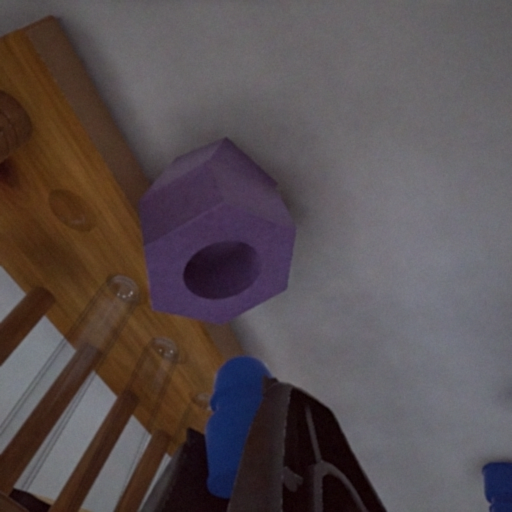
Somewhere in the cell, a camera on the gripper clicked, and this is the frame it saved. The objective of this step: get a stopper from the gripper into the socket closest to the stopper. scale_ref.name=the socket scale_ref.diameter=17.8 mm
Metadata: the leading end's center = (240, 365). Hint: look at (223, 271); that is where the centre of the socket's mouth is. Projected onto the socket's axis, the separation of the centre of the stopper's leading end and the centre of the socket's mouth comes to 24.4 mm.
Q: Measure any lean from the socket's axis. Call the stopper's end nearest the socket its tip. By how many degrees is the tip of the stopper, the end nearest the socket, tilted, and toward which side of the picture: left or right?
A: 4.6° to the right
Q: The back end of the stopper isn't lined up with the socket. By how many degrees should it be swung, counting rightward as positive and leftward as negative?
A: +4.6°
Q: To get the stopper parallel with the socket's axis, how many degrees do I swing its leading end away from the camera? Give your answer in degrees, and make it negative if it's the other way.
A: 1.7
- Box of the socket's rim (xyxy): [183, 240, 262, 299]
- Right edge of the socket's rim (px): (261, 260)
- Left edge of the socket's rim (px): (184, 283)
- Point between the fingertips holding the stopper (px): (253, 429)
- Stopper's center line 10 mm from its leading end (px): (249, 417)
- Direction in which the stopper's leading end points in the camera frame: [-0.19, -0.70, 0.69]
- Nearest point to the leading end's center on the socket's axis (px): (250, 362)
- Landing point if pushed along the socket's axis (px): (214, 274)
